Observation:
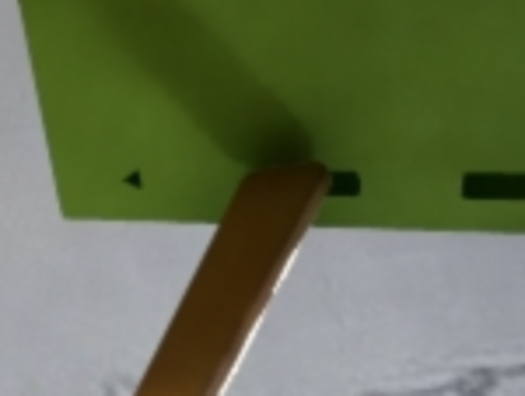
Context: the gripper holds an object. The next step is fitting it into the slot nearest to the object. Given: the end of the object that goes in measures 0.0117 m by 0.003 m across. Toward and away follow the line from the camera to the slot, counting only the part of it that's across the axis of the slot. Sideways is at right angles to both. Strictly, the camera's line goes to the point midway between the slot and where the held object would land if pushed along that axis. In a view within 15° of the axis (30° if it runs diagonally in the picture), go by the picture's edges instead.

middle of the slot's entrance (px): (312, 183)
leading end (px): (290, 172)
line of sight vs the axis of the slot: 29°
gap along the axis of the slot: 1.2 mm
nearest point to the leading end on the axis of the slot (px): (309, 187)
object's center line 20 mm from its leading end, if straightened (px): (247, 249)
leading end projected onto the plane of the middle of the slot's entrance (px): (292, 168)
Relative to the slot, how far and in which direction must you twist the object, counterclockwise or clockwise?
Twist it 10° clockwise.
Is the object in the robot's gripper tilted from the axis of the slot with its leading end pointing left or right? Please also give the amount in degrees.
1° left
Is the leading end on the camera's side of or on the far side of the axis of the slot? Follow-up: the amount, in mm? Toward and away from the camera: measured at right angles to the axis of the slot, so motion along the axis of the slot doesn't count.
0.5 mm to the camera's side
